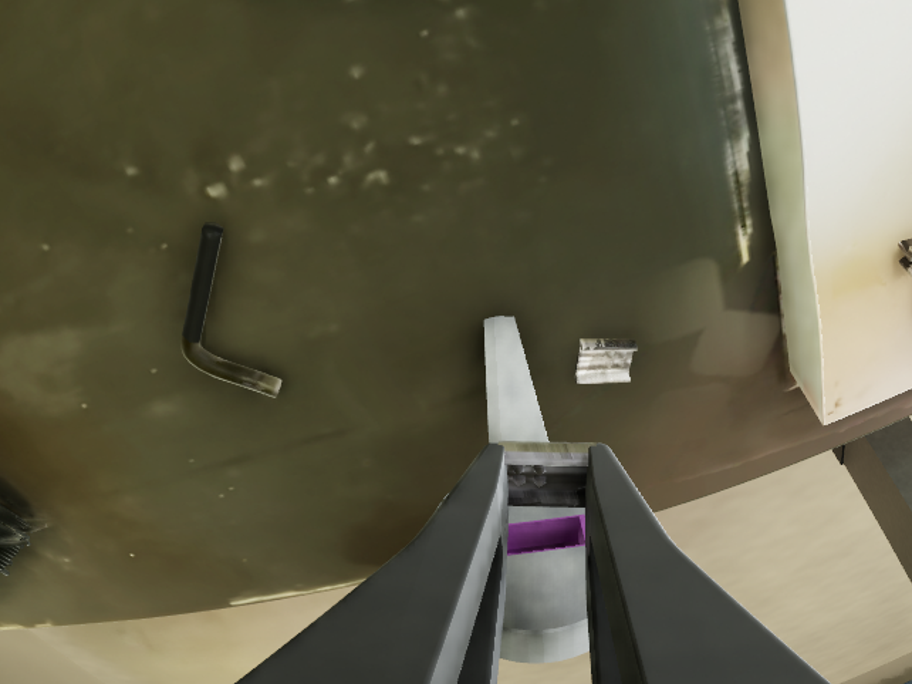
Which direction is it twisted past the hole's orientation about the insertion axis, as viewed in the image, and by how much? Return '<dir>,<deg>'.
clockwise,10

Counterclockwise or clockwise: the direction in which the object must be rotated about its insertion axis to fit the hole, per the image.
counterclockwise

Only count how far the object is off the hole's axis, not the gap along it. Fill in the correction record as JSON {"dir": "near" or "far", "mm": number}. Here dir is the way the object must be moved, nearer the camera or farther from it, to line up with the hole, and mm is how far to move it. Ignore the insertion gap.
{"dir": "far", "mm": 0.9}

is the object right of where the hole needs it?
yes

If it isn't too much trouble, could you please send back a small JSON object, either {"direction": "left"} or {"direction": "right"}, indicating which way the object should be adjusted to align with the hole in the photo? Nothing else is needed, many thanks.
{"direction": "left"}

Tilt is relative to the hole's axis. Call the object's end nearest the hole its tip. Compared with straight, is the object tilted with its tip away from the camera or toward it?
It's tilted with its tip away from the camera.

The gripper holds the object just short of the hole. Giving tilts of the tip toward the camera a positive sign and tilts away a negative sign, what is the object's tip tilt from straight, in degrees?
-5°
